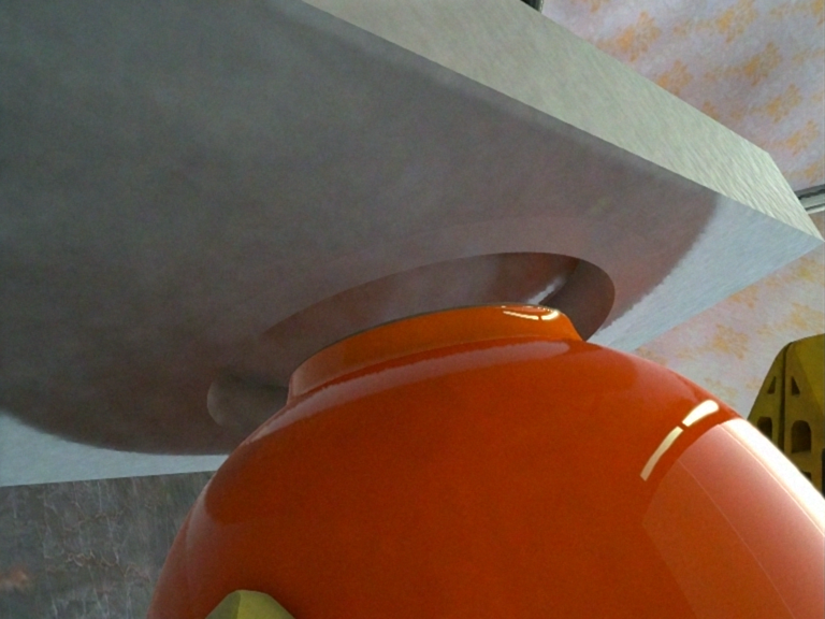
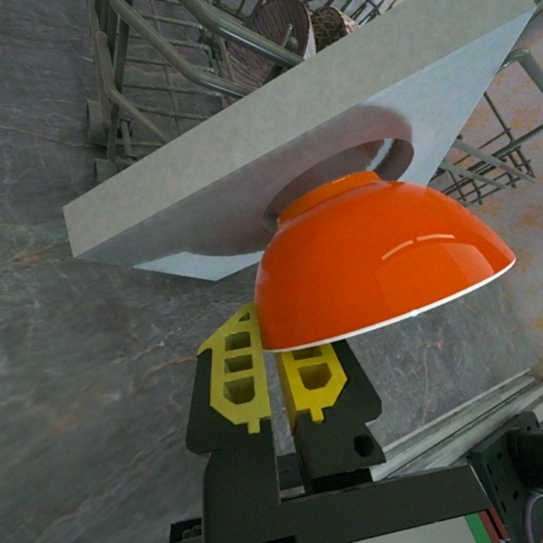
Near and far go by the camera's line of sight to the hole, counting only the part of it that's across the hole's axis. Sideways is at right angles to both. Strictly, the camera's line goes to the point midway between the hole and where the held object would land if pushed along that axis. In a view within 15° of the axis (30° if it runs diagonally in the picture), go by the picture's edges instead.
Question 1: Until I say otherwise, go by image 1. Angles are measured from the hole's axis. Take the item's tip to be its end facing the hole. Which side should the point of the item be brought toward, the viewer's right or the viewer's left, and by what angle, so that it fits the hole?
The viewer's left, 5.0°
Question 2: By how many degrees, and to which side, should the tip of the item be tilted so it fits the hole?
5.0° to the left
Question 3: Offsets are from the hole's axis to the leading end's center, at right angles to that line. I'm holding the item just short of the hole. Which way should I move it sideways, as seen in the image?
Left.
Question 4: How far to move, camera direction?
11.5 mm away from the camera.
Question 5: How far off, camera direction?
11.5 mm too close to the camera.
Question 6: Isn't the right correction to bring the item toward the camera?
No
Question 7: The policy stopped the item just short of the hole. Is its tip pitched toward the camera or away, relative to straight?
Its tip is pitched toward the camera.
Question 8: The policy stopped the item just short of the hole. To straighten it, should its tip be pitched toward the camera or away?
Its tip should be pitched away from the camera.
